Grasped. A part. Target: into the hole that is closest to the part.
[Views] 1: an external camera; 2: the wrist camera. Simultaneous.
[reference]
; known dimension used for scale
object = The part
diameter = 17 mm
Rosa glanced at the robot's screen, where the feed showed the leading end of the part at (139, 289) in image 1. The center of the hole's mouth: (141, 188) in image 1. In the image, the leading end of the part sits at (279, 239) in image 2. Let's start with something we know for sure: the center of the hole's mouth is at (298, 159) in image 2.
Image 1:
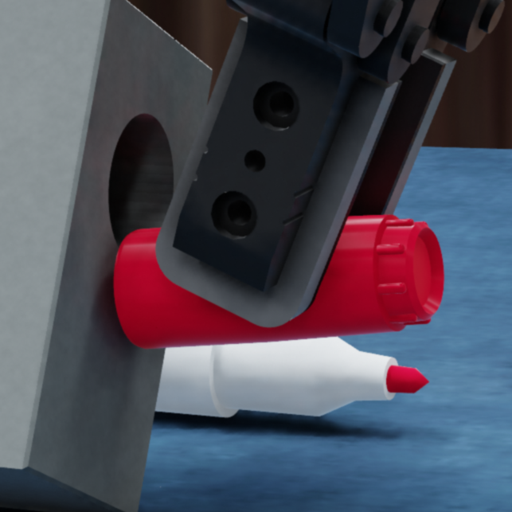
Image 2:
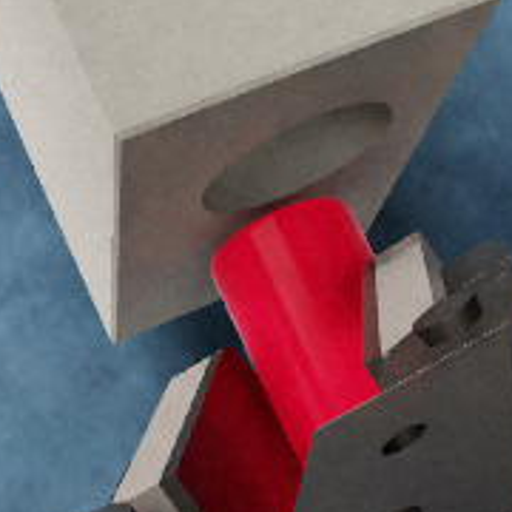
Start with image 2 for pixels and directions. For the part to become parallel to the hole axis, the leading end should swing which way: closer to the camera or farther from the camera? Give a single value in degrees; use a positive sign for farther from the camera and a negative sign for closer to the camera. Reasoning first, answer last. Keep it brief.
If it were straight, the part would be seen about 76° from end-on
It's seen about 69° from end-on
Its tail end leans 76 - 69 = 7° closer to the camera, so its leading end points farther from the camera
So: -7
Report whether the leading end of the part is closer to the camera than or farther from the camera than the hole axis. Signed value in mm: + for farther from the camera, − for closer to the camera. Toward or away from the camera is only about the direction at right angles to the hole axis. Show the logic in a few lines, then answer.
Image 2: leading end at (279, 239), hole at (298, 159)
Image 1: leading end at (139, 289), hole at (141, 188)
Let g be the gap along the axis, d the offset away from image 2's camera, and s the offset to the right in image 2
s ≈ -5.6 mm
In image 2 it looks 6.9 mm out along the axis: 0.96 g + 0.28 d + 0.01 s = 6.9
In image 1 it looks 14.3 mm across the axis (down is positive): 1.0 d - 0.01 s = 14.3
Solving: g = 3.1 mm, d = 14.2 mm
So: 14.2
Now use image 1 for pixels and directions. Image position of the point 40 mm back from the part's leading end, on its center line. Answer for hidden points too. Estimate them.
(403, 272)
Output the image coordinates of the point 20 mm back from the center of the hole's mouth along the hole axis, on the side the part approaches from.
(269, 195)
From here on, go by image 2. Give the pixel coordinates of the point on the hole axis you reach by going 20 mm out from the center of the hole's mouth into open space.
(387, 336)
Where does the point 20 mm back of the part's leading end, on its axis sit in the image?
(357, 398)
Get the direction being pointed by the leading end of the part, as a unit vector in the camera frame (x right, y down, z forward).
[-0.40, -0.84, 0.36]
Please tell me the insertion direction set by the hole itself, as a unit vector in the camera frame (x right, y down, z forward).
[-0.42, -0.87, 0.24]
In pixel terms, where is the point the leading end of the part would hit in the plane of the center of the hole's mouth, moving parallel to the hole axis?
(267, 215)
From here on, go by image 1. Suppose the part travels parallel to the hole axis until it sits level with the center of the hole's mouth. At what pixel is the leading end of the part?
(119, 287)
